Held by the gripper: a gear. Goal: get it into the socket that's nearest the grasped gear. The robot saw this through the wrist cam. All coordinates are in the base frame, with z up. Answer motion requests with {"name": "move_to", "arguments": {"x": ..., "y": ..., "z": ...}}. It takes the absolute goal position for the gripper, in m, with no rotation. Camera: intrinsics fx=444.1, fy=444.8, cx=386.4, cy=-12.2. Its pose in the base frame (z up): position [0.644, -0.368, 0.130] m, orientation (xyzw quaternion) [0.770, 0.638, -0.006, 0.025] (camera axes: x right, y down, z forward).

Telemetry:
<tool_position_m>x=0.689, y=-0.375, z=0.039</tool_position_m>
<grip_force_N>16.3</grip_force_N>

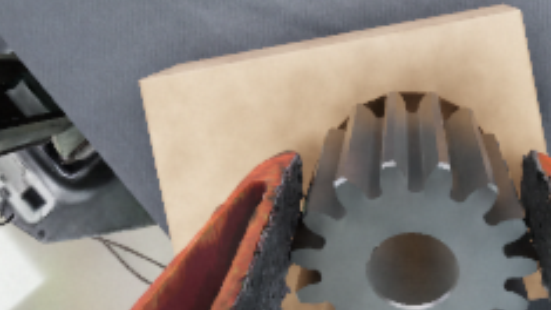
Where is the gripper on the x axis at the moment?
0.689
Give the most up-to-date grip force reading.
16.3 N
